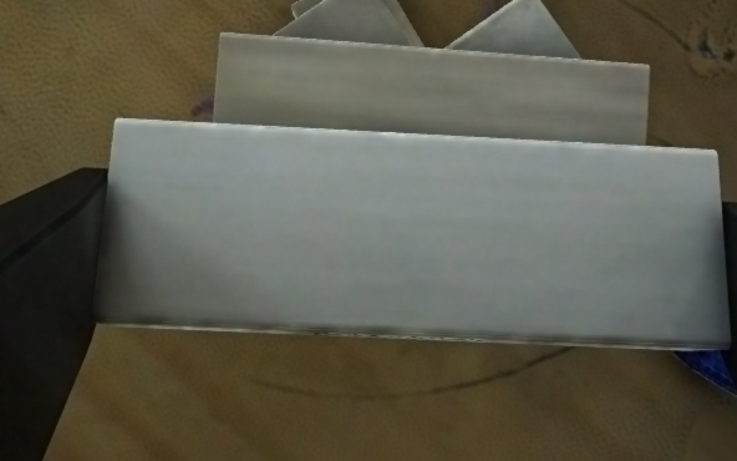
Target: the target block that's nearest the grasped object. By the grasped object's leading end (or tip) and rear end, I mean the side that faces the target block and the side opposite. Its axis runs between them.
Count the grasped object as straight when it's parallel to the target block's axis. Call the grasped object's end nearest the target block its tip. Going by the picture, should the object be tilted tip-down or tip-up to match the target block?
tip-up
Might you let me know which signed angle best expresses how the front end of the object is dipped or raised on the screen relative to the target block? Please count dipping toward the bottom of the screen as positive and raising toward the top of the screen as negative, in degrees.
+12°
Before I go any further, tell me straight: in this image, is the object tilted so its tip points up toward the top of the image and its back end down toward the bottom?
No
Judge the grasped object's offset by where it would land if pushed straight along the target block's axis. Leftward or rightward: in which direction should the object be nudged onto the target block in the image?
Rightward
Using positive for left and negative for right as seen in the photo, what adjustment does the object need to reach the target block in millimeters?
-7.4 mm
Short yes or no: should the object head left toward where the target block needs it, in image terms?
No
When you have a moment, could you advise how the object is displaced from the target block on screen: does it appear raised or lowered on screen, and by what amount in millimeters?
Lowered, 19.0 mm
